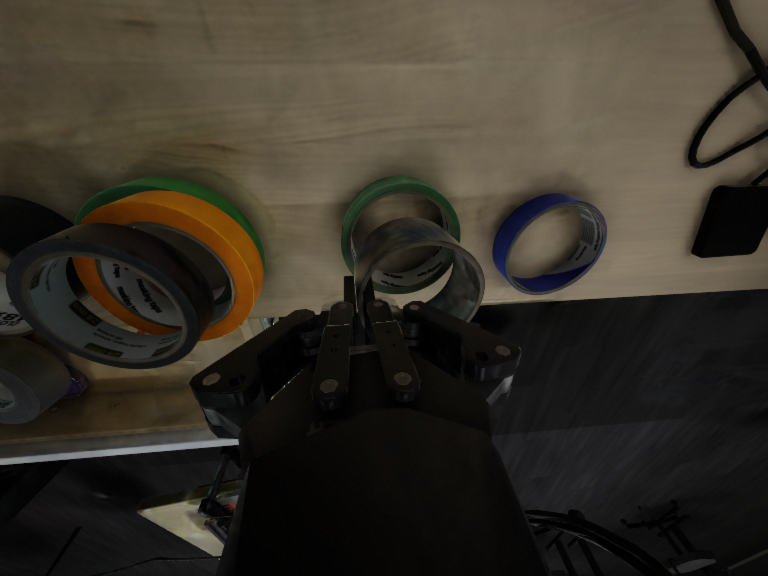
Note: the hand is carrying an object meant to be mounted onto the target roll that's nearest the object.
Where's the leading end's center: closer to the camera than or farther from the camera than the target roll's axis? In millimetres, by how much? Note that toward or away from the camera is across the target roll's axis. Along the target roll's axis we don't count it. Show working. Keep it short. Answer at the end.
Leading end at [405, 268], target roll at [401, 245]
Gap along the axis ≈ 6.7 mm
Pushed straight on, it lands at [403, 264]
Its miss has a component of 18.6 px farther from the camera
Scale that way ≈ 1.15 px/mm
Offset = 18.6 / 1.15 = 16.2 mm
Final answer: Farther, 16.2 mm

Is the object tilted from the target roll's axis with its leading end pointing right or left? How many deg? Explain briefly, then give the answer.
Leading end at [405, 268]
30 mm back along its center line: [414, 287]
If it were straight, that would be at [411, 288]
The difference has a component of 3.0 px right
At about 1.47 px/mm, that's 3.0 / 1.47 = 2.0 mm
Its tail end leans asin(2.0 / 30) = 4° that way, so its leading end points left
Final answer: Left, 4°

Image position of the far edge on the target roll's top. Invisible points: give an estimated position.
[416, 292]

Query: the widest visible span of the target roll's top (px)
122 px

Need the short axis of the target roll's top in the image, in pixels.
110 px

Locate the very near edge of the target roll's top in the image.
[382, 186]

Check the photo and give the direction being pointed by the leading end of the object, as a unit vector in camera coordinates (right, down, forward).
[-0.14, -0.49, 0.86]
